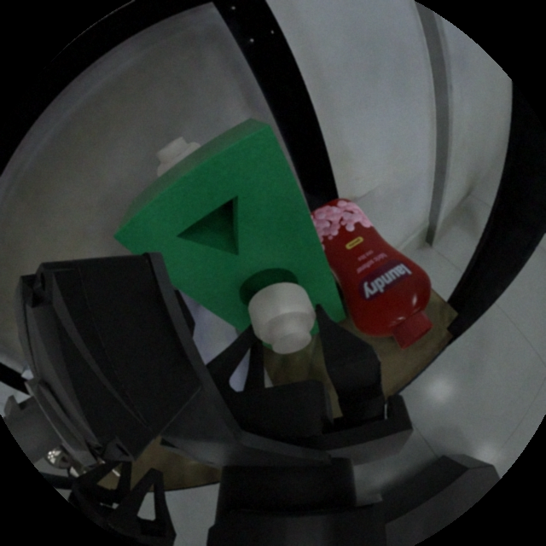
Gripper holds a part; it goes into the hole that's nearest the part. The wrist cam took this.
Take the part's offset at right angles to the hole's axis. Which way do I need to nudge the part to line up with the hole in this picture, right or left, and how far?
Left, 2.9 mm
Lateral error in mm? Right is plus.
2.9 mm
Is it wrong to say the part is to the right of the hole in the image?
No
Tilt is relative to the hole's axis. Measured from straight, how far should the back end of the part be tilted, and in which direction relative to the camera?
5.0°, away from the camera
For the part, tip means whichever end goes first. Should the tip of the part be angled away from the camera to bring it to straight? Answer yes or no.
no
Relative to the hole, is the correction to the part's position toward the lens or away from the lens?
Toward the lens
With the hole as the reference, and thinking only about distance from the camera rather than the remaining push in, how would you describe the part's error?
Further from the camera than the target
